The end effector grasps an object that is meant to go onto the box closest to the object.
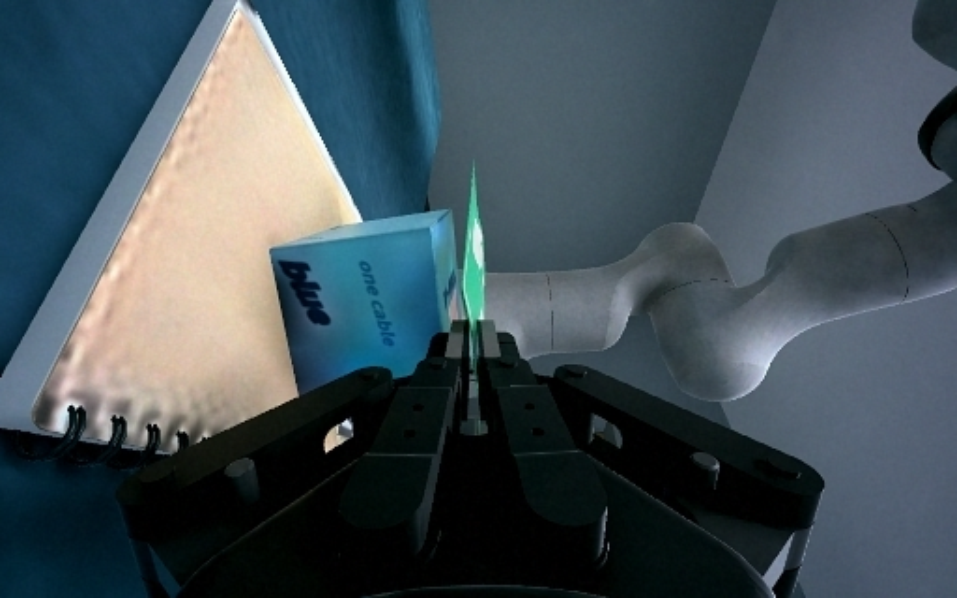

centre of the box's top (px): (451, 292)
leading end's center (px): (465, 292)
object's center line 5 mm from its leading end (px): (475, 291)
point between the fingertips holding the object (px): (473, 350)
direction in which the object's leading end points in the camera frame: [-1.00, 0.03, 0.06]
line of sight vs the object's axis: 85 degrees

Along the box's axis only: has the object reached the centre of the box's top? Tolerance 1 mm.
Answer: no
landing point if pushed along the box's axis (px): (451, 293)

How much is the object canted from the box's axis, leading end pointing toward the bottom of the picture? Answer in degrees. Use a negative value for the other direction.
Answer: -1

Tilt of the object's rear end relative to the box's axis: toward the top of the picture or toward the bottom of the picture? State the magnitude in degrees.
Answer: down, 1 degree

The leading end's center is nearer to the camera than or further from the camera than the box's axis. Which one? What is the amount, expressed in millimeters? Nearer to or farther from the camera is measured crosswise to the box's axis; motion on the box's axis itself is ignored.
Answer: Hard to tell from this view: probably between 19 mm nearer and 10 mm further. A closer look or another angle would help.

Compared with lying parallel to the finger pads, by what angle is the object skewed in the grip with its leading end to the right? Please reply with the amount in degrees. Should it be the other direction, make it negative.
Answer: -86
